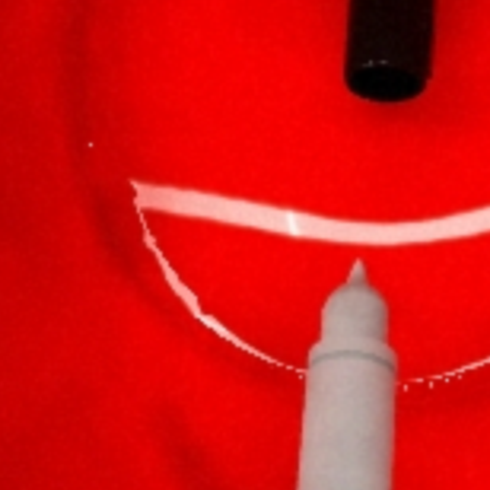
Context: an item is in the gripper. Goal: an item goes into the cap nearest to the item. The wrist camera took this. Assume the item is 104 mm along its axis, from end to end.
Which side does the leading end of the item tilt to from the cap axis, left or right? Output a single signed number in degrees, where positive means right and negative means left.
0
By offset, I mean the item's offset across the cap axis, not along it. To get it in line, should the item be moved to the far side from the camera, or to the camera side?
To the far side from the camera, 2.6 mm.
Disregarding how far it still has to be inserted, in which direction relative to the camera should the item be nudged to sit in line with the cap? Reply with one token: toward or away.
away
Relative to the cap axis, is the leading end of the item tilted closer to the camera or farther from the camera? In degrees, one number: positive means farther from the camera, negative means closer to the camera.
11
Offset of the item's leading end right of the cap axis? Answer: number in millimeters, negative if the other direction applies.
-2.0
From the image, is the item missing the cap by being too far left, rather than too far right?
Yes
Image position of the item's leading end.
(359, 261)
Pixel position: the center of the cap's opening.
(385, 84)
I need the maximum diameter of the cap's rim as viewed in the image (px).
72
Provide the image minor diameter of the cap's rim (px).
34
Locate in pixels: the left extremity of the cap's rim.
(348, 81)
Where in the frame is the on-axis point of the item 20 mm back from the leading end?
(350, 391)
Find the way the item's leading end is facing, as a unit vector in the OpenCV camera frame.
[0.07, -0.88, 0.47]
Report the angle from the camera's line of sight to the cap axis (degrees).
62
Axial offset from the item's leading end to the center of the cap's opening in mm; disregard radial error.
28.0 mm
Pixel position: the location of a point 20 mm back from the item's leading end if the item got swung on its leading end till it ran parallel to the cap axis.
(349, 402)
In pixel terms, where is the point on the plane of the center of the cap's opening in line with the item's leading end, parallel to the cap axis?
(371, 74)
